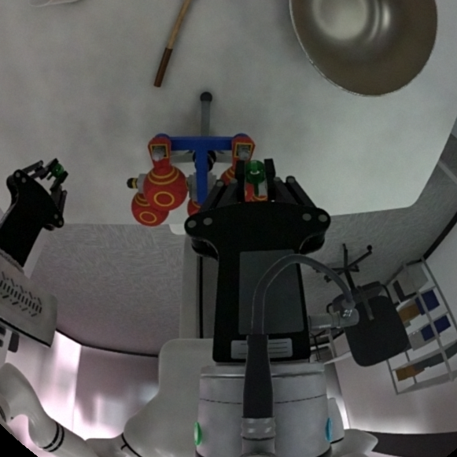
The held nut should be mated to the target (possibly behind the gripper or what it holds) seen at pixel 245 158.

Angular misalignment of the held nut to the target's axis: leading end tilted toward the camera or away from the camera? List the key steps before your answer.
If it were straight, the held nut would be seen about 36° from end-on
It's seen about 42° from end-on
Its back end leans 42 - 36 = 6° away from the camera, so its leading end points toward the camera
=> Toward
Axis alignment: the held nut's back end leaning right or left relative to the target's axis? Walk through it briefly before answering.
Leading end at (254, 167)
10 mm back along its center line: (255, 176)
If it were straight, that would be at (256, 175)
The difference has a component of 1.2 px left
At about 1.25 px/mm, that's 1.2 / 1.25 = 1.0 mm
Its back end leans asin(1.0 / 10) = 6° that way, so its leading end points right
=> Left
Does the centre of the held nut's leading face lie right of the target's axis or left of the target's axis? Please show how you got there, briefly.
Leading end at (254, 167), target at (245, 158)
Gap along the axis ≈ 18.8 mm
Pushed straight on, it lands at (251, 155)
Its miss has a component of 6.7 px right
Scale that way ≈ 1.11 px/mm
Offset = 6.7 / 1.11 = 6.0 mm
=> Right
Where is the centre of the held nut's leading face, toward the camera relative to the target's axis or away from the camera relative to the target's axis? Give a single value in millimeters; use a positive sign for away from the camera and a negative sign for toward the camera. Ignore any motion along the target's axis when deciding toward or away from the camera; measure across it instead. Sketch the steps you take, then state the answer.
Leading end at (254, 167), target at (245, 158)
Gap along the axis ≈ 18.8 mm
Pushed straight on, it lands at (251, 155)
Its miss has a component of 1.5 px toward the camera
Scale that way ≈ 0.92 px/mm
Offset = 1.5 / 0.92 = 1.6 mm
=> -1.6
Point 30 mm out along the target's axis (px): (249, 179)
